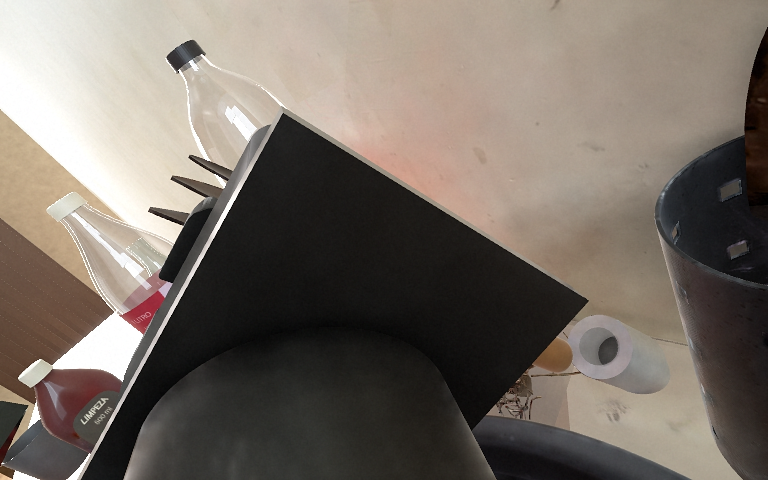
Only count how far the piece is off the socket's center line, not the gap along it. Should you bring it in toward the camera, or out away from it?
In toward the camera
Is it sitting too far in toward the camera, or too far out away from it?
Too far out away from it
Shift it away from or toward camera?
Toward
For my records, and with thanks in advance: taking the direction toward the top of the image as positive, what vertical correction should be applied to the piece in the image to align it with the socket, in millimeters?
+16.0 mm
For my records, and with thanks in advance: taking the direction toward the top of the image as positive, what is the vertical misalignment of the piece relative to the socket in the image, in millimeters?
-16.0 mm
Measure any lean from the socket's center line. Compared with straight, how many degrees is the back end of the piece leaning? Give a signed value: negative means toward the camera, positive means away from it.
+2.4°
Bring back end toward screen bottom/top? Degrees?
Toward screen bottom, 2.4°
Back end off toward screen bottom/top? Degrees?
Toward screen top, 2.4°
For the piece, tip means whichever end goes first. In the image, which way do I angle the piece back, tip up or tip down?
Tip up
